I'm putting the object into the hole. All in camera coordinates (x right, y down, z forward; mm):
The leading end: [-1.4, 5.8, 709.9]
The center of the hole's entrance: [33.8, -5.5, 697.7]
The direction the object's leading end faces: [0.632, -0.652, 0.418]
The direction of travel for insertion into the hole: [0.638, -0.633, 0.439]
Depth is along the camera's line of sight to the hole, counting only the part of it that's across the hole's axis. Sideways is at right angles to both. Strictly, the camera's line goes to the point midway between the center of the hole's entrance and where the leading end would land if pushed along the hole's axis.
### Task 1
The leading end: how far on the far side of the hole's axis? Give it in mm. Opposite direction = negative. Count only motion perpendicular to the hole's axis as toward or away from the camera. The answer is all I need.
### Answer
+25.1
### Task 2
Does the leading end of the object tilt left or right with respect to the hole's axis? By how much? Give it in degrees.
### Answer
1.0 degrees left
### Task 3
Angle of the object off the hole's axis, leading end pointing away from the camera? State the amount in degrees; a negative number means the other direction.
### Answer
-1.3
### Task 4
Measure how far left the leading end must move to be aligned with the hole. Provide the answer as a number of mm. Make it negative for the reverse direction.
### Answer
-17.2
